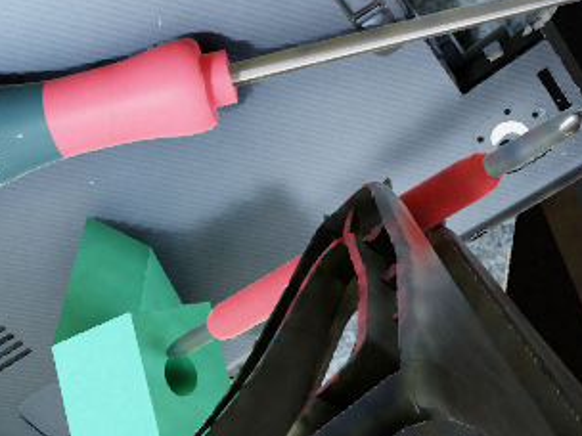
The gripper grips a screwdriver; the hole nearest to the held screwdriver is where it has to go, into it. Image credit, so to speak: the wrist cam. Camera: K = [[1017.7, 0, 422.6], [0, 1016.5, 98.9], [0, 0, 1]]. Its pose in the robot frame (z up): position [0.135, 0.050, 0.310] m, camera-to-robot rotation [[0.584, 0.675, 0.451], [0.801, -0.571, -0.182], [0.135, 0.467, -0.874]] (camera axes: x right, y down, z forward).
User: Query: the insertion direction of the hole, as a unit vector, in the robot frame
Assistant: [0.00, -0.95, -0.32]
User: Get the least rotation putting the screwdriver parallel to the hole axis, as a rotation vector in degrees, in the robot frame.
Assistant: [-3, 3, -9]
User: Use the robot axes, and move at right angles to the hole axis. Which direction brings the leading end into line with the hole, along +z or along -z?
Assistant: +z
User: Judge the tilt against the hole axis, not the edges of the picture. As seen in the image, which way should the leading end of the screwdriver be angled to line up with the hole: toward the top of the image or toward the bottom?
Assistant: top
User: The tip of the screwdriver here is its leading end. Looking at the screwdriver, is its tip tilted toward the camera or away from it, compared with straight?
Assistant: away
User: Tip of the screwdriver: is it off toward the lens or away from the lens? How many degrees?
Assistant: Away from the lens, 8.6°
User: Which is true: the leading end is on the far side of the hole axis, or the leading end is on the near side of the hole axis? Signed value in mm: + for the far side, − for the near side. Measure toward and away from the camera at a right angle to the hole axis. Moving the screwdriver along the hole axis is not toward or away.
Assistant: -2.1
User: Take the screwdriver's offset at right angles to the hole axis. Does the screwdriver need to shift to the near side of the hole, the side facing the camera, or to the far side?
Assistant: far
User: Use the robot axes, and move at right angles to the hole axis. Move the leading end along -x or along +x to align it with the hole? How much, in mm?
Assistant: +x, 4.9 mm
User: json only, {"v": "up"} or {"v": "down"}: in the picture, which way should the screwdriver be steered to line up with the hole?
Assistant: {"v": "down"}
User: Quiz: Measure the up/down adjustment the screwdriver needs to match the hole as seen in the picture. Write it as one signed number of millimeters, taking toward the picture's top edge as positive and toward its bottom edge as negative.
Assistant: -4.6 mm
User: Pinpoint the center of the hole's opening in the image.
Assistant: [181, 374]
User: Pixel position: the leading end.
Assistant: [169, 353]
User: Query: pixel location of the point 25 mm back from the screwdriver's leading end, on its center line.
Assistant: [247, 308]
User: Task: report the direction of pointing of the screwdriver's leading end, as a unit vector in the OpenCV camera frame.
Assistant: [-0.69, 0.46, 0.56]
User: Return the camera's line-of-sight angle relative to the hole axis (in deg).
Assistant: 45.3°
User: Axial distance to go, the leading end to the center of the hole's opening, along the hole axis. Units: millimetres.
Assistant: 1.1 mm
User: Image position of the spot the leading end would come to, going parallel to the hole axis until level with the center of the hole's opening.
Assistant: [165, 355]
